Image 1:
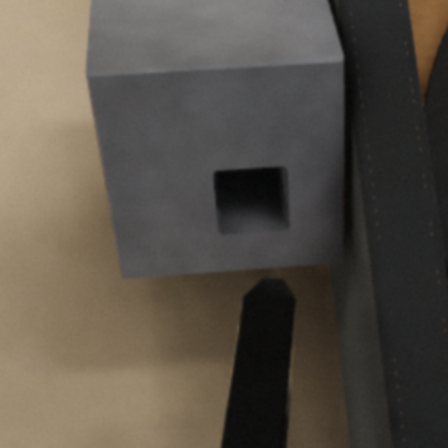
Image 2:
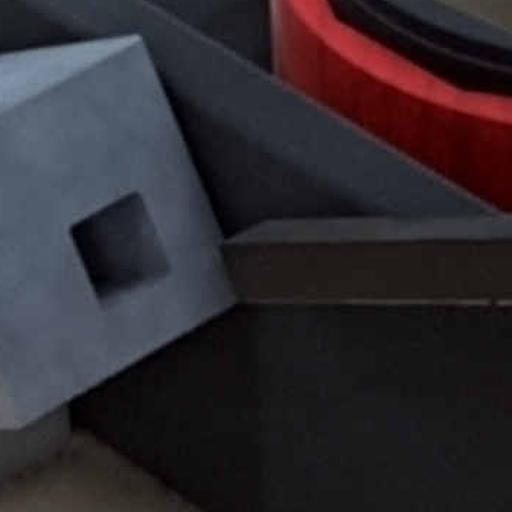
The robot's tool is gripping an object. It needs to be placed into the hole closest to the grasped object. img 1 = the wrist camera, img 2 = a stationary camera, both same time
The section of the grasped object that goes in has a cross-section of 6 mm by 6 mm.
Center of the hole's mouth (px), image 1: [252, 201]
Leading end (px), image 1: [273, 287]
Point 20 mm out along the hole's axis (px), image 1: [264, 295]
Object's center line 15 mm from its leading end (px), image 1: [263, 366]
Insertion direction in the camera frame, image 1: [-0.13, -0.70, 0.71]
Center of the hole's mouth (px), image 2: [120, 250]
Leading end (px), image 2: [227, 261]
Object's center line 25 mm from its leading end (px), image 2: [346, 260]
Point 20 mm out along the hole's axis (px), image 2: [236, 241]
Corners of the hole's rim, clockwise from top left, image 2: [67, 227], [138, 188], [174, 273], [103, 314]
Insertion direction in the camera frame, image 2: [-0.52, 0.08, 0.85]
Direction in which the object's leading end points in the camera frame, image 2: [-0.39, 0.05, 0.92]
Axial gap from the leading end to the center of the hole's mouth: 15 mm
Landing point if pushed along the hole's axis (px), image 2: [139, 268]
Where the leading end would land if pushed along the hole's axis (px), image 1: [263, 217]
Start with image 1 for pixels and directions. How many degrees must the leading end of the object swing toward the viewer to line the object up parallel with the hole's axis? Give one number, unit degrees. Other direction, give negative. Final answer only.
2.2
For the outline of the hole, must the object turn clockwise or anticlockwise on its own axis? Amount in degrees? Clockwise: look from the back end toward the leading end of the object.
1.8 degrees anticlockwise
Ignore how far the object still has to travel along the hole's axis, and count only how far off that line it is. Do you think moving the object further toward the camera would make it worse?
No
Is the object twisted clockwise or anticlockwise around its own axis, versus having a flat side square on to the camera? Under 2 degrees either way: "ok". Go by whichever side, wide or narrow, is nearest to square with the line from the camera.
Anticlockwise
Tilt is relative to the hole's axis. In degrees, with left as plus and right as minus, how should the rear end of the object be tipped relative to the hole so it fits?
-8.4°
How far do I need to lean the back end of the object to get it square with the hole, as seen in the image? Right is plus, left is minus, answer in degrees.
8.4°
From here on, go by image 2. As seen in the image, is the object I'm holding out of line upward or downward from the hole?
downward
